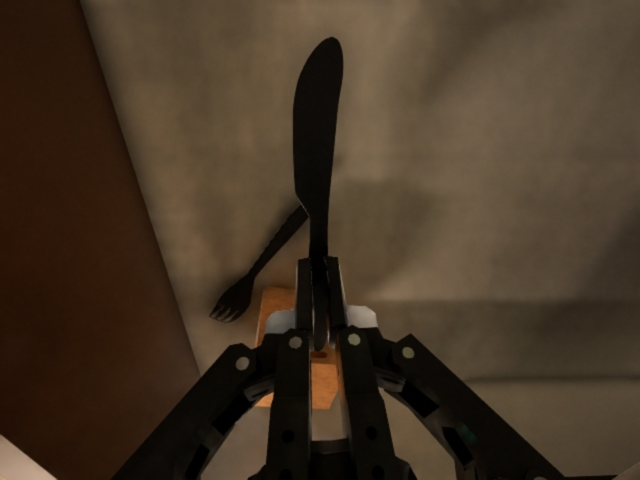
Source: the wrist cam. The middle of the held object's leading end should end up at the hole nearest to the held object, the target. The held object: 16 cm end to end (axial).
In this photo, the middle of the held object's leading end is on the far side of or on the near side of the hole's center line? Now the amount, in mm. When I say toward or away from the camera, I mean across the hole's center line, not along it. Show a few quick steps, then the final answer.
Leading end at (317, 349), hole at (315, 354)
Gap along the axis ≈ 3.6 mm
Pushed straight in, it lands at (316, 353)
Its miss has a component of 1.1 px to the far side
Scale that way ≈ 1.37 px/mm
Offset = 1.1 / 1.37 = 0.8 mm
Answer: 0.8 mm to the far side
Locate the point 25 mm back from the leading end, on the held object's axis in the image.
(317, 322)
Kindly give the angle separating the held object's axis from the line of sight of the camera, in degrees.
36
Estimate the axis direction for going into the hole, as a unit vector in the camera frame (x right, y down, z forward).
[-0.22, 0.81, 0.55]
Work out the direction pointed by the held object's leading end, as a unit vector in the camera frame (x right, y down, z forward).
[0.00, 0.83, 0.56]
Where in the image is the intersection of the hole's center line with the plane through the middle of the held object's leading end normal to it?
(316, 350)
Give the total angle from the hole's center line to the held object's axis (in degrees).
13
